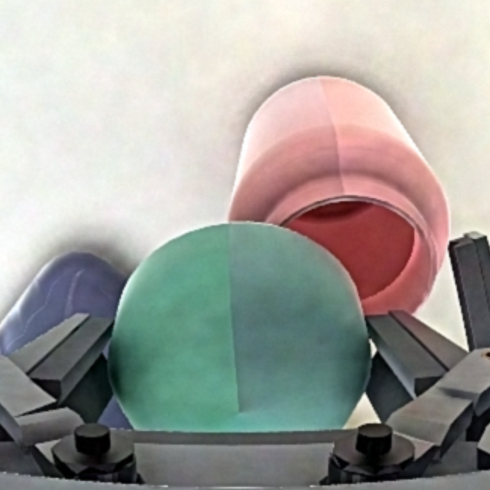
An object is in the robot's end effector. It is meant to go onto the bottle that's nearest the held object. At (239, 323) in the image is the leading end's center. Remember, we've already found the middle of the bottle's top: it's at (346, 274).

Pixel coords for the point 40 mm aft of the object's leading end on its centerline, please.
(239, 410)
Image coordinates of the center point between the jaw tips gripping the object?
(239, 344)
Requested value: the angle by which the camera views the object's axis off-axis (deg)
34°
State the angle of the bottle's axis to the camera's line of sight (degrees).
30°
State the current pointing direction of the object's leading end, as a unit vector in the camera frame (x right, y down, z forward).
[0.09, -0.32, 0.94]
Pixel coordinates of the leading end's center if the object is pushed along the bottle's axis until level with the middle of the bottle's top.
(241, 310)
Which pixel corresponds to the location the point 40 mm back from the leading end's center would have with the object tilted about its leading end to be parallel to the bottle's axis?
(226, 411)
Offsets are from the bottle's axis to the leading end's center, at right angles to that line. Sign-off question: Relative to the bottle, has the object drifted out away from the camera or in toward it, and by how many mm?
Out away from the camera, 12 mm
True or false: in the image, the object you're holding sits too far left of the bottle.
True
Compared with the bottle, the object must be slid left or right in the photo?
Right
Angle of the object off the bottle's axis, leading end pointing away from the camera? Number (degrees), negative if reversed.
0
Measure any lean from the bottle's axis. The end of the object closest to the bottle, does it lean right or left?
It leans left.
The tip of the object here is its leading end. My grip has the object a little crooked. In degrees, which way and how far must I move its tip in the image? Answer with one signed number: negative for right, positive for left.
-4°
